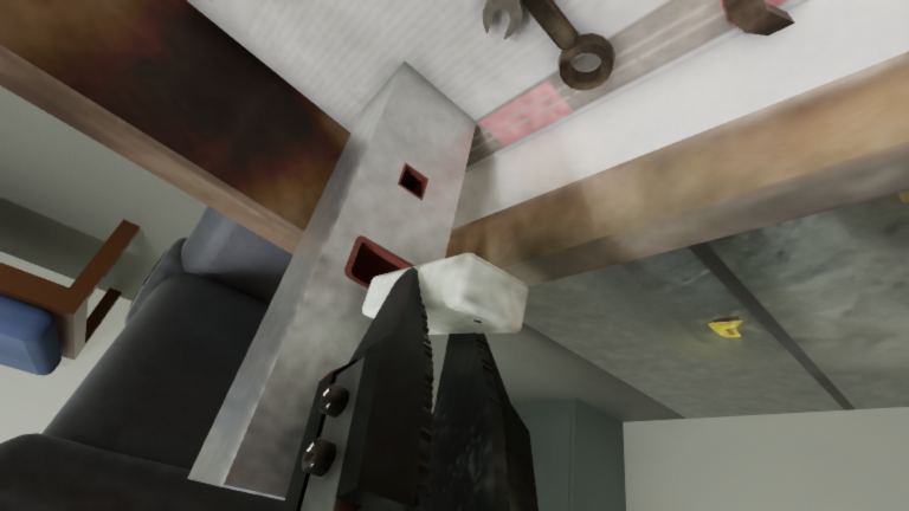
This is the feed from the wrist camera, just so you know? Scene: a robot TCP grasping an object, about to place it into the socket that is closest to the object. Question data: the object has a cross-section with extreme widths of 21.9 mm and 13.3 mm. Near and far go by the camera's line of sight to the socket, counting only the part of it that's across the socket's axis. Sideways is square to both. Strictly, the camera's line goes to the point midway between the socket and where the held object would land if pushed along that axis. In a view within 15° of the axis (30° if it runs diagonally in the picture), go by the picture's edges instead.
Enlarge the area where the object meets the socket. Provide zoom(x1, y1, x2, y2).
zoom(280, 200, 530, 450)
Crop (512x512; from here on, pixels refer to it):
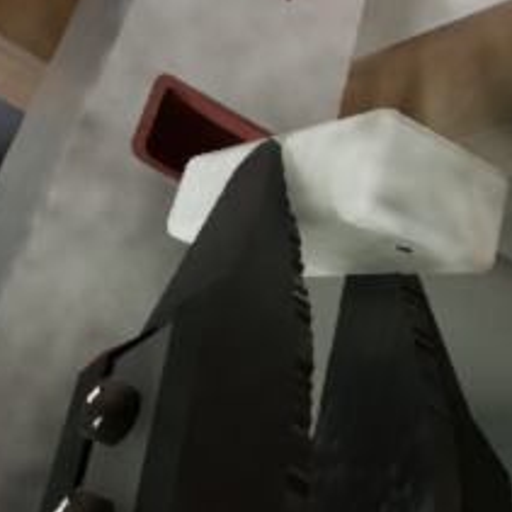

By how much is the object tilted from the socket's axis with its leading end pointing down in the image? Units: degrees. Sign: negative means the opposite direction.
-8

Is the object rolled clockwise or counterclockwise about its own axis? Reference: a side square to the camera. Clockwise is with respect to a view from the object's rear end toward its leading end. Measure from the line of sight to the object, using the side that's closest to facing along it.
Clockwise

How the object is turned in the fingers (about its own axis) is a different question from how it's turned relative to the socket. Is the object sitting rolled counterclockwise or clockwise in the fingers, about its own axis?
Counterclockwise

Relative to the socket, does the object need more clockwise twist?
Yes.

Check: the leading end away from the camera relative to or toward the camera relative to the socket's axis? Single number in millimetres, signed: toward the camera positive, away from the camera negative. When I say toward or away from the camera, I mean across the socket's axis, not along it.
9.9

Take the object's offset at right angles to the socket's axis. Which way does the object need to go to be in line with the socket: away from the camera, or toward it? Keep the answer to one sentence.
It needs to go away from the camera.

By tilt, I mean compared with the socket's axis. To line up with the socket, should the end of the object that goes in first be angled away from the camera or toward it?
toward

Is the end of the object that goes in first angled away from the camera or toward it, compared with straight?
away

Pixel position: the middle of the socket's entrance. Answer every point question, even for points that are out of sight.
[213, 148]

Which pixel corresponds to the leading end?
[233, 218]

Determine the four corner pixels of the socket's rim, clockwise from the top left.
[168, 81], [276, 143], [257, 213], [141, 153]

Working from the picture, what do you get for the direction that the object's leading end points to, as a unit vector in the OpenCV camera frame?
[-0.62, 0.16, 0.77]

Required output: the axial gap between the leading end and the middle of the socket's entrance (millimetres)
9.7 mm

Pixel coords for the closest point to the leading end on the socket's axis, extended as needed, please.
[243, 130]

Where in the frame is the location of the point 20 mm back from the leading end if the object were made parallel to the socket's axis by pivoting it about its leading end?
[308, 183]

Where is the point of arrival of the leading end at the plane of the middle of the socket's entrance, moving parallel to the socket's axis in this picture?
[201, 232]
